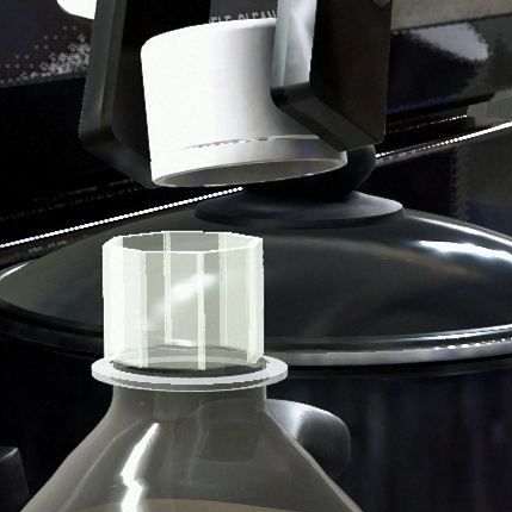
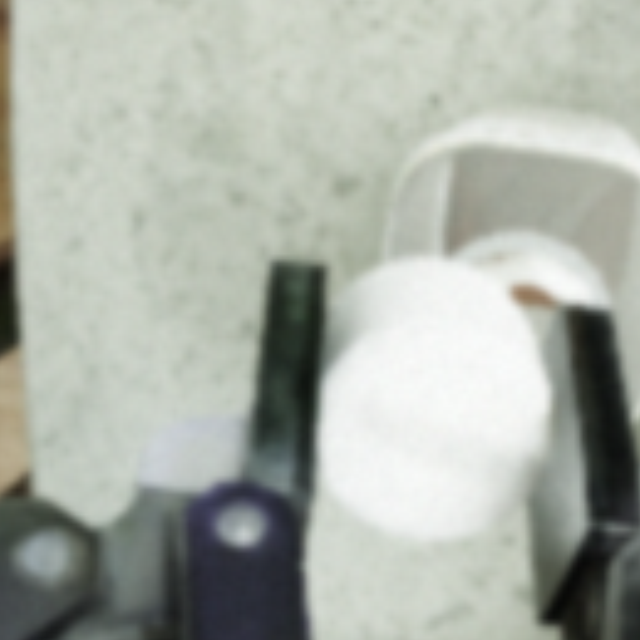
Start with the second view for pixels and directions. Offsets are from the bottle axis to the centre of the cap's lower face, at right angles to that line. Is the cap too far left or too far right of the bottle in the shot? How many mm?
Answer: Left, 13 mm
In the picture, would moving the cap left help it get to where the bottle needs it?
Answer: No
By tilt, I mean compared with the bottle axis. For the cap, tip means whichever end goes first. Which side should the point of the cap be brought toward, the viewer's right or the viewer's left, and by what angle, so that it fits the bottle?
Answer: The viewer's right, 11°
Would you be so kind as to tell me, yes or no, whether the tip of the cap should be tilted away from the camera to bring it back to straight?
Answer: Yes
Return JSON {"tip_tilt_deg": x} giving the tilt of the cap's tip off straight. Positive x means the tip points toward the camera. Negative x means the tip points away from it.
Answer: {"tip_tilt_deg": 6}
